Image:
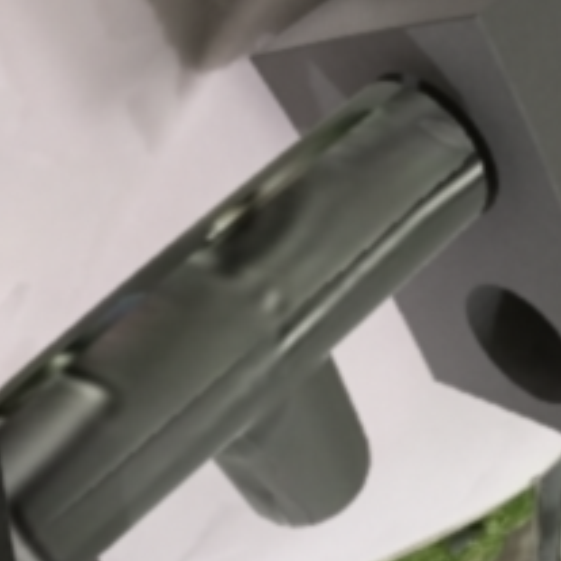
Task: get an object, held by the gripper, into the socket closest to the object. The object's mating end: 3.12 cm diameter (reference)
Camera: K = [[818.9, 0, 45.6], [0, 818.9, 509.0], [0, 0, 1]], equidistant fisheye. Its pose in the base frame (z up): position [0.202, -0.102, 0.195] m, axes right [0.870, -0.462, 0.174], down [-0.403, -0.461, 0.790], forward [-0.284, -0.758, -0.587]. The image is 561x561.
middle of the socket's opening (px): (430,146)
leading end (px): (420,152)
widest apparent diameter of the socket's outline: 173 px
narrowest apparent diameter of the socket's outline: 90 px
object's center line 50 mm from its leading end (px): (232,313)
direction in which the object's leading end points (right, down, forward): [0.75, -0.66, -0.03]
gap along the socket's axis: 4.8 mm
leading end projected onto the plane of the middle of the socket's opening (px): (436,139)
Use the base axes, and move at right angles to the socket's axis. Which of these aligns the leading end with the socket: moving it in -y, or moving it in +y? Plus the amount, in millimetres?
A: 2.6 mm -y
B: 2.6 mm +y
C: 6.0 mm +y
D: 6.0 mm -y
A
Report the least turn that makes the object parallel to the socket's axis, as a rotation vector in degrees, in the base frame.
[0, -1, 1]
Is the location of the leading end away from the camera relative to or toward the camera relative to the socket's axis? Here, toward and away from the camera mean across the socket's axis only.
toward
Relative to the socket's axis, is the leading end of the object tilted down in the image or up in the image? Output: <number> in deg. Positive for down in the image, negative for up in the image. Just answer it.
0.3
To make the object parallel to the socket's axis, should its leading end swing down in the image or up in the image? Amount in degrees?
up, 0.3°
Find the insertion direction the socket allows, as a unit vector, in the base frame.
[0.93, 0.00, -0.36]
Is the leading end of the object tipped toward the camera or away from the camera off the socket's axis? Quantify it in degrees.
away, 1.3°
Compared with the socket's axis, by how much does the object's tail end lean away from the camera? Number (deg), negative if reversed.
-1.3
